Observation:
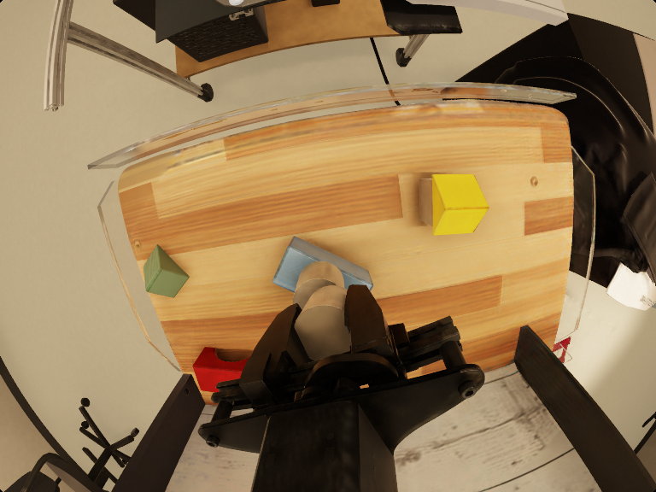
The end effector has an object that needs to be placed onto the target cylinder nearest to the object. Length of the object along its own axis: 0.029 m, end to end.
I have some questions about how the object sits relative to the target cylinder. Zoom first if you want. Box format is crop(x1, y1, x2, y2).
crop(260, 220, 420, 380)
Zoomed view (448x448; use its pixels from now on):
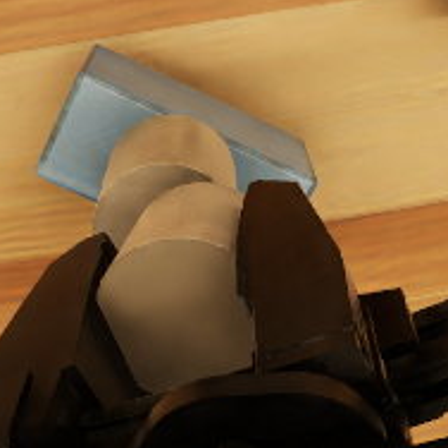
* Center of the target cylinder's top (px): (165, 232)
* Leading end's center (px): (206, 254)
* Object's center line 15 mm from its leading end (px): (196, 286)
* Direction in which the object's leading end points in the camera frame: [0.14, -0.14, 0.98]
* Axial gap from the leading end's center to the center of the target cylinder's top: 0.006 m
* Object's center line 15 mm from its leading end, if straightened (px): (206, 296)
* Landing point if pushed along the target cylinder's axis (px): (206, 240)
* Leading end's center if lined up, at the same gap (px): (164, 246)
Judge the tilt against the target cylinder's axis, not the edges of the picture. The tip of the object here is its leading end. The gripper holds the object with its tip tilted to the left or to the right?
The tip is tilted to the right.
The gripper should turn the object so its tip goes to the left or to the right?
So the tip goes to the left.
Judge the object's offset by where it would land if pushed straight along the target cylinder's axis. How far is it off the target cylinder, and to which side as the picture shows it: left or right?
8 mm to the right
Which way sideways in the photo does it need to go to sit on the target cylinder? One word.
left
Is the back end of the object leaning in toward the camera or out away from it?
toward
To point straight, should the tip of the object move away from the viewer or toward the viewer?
toward
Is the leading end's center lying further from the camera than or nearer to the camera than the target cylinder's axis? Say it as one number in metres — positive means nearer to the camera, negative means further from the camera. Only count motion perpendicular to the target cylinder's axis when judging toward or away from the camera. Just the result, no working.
-0.001
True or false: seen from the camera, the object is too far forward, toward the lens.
False
